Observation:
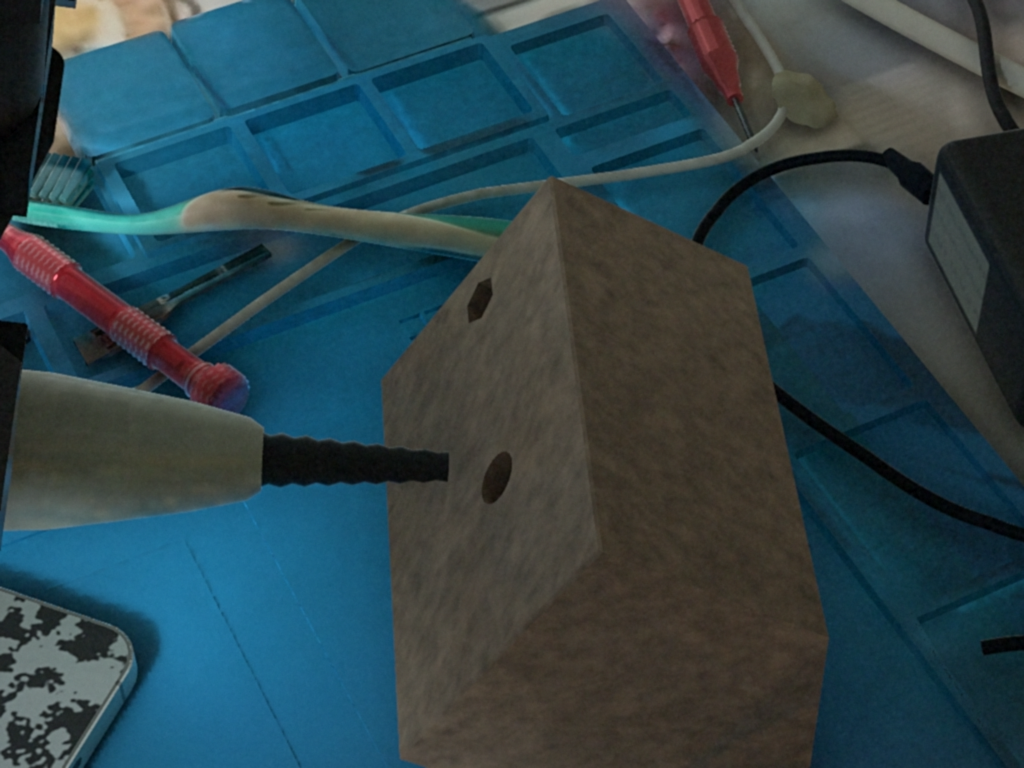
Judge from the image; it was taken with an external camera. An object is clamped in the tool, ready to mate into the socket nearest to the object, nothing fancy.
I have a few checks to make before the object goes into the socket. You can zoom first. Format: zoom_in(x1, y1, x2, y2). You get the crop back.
zoom_in(250, 310, 570, 630)
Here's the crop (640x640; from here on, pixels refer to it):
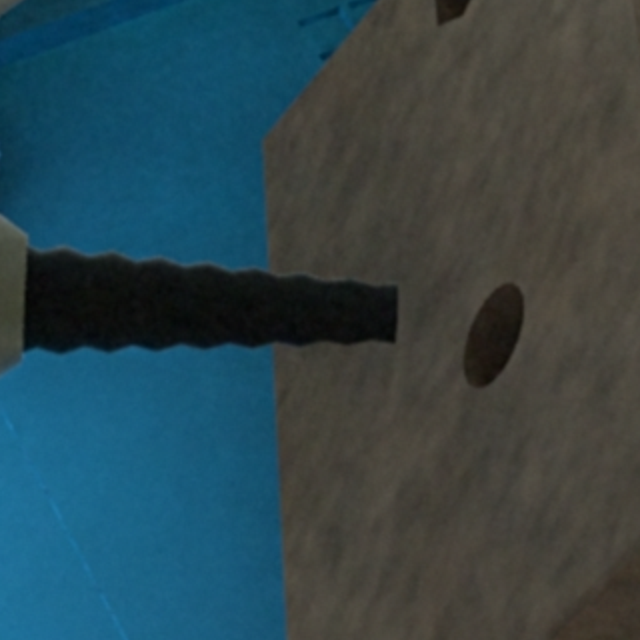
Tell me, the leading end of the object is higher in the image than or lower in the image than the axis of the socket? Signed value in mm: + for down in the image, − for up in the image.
+1.5
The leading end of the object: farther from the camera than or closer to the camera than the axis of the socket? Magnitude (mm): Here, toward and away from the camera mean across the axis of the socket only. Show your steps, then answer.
Leading end at (396,313), socket at (493,335)
Gap along the axis ≈ 7.1 mm
Pushed straight in, it lands at (454,336)
Its miss has a component of 36.4 px farther from the camera
Scale that way ≈ 4.25 px/mm
Offset = 36.4 / 4.25 = 8.6 mm
Final answer: Farther, 8.6 mm
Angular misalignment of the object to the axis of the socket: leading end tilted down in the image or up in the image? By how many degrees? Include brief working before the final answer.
Leading end at (396,313)
30 mm back along its center line: (103,302)
If it were straight, that would be at (142,215)
The difference has a component of 95.9 px down in the image
At about 9.9 px/mm, that's 95.9 / 9.9 = 9.7 mm
Its back end leans asin(9.7 / 30) = 19° that way, so its leading end points up in the image
Final answer: Up, 19 degrees
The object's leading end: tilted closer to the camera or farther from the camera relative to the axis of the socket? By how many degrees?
Closer, 21 degrees
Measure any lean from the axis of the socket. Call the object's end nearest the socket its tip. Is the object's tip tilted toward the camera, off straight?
Yes.
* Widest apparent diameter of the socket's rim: 112 px
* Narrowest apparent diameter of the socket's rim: 49 px
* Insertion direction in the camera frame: [0.83, 0.34, 0.43]
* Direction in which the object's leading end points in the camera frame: [1.00, 0.04, 0.09]
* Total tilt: 28 degrees
